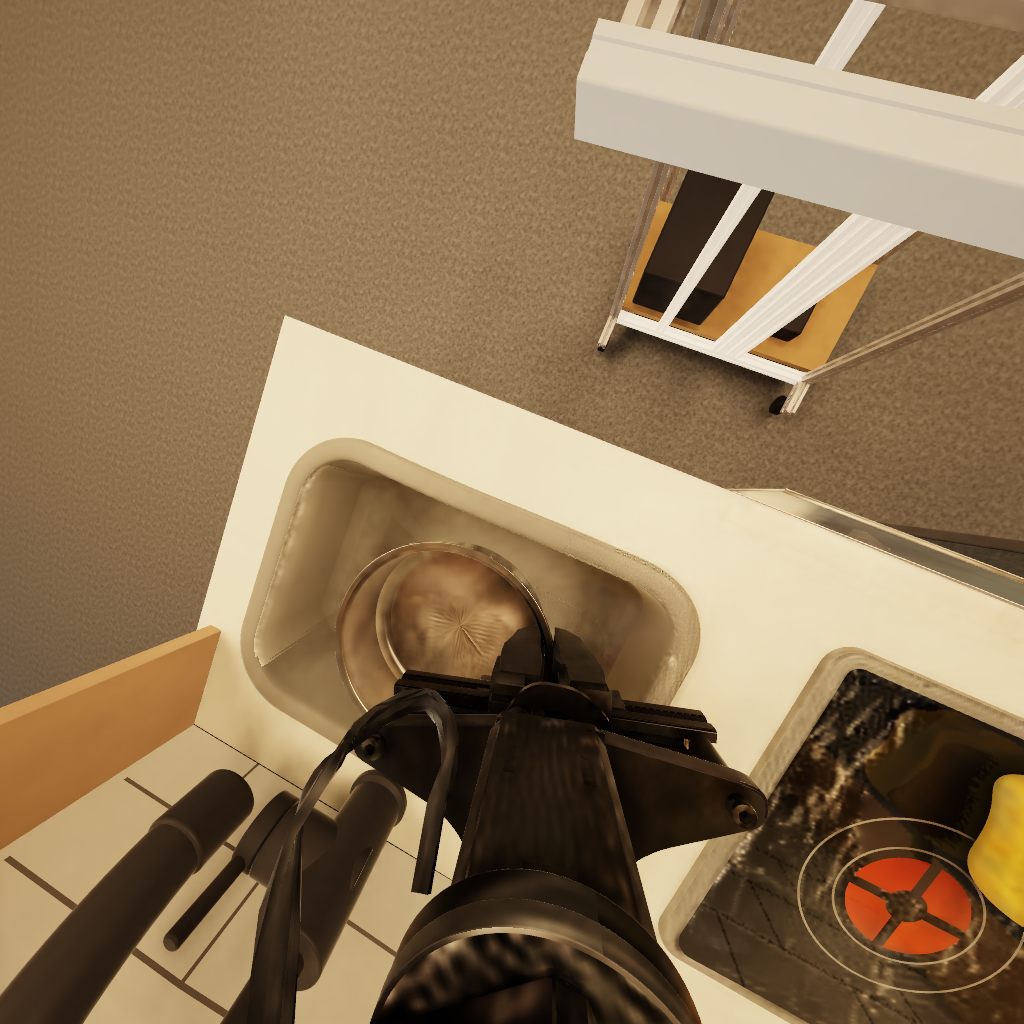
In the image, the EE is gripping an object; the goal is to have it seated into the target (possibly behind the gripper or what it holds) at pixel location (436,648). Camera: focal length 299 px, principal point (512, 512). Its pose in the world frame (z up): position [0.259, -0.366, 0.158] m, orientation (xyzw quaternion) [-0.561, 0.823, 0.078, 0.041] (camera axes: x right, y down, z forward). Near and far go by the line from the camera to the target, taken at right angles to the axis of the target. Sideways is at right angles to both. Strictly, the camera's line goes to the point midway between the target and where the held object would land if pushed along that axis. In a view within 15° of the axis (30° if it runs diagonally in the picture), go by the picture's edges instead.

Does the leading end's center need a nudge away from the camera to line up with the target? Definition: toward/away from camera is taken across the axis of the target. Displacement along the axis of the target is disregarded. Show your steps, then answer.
Leading end at (460, 624), target at (436, 648)
Gap along the axis ≈ 8.9 mm
Pushed straight in, it lands at (465, 617)
Its miss has a component of 42.8 px toward the camera
Scale that way ≈ 1.65 px/mm
Offset = 42.8 / 1.65 = 25.9 mm
Final answer: yes

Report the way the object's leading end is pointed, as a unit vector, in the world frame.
[0.01, 0.00, -1.00]

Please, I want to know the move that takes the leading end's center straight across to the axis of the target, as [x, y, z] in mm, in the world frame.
[-11.8, 23.2, 0.0]

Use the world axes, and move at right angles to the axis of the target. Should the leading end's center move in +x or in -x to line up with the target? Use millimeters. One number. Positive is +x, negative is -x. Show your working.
Move right ≈ -2.5 mm, along [-0.84, -0.54, 0.00]
Move away from the camera ≈ 25.9 mm, along [-0.54, 0.84, 0.00]
x: -2.5 × -0.84 + 25.9 × -0.54 = -11.9 mm
Final answer: -11.9

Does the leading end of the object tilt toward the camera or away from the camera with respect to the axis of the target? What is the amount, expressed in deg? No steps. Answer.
0°

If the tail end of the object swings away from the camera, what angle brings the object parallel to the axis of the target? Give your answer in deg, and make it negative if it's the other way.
0
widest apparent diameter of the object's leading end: 165 px
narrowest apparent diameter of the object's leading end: 150 px
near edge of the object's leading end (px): (507, 561)
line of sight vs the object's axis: 32°
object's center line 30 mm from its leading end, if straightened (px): (437, 656)
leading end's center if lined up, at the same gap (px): (430, 657)
